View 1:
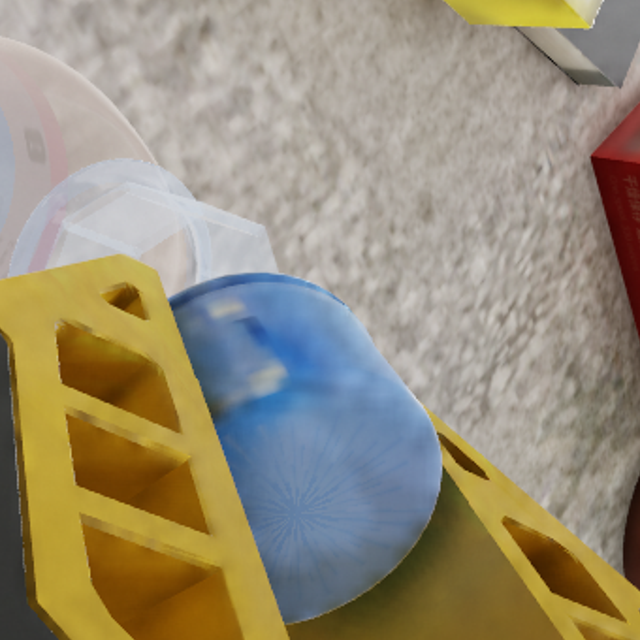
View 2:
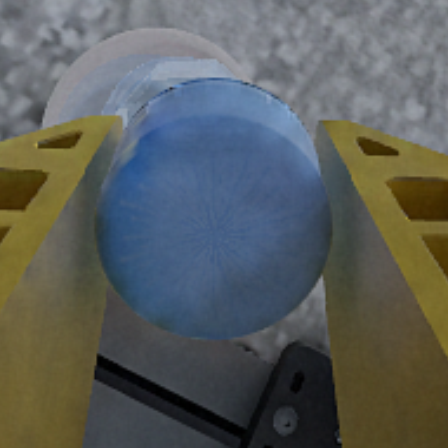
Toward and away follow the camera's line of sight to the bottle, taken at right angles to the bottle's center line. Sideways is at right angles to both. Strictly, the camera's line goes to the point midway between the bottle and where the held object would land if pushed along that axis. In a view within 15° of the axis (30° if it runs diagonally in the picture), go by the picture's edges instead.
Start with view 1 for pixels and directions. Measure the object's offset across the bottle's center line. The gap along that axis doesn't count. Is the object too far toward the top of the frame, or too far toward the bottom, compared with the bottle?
Too far toward the bottom

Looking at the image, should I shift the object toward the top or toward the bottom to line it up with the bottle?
Shift it toward the top of the image.

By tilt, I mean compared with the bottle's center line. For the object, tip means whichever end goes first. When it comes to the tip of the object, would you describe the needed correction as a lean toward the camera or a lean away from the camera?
Toward

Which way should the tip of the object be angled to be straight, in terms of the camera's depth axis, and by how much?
Toward the camera, 12.3°

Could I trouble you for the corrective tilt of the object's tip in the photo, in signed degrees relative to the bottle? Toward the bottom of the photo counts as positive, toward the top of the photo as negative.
+21.1°

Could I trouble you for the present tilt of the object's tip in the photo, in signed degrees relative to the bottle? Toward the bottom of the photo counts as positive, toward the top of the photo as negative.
-21.1°
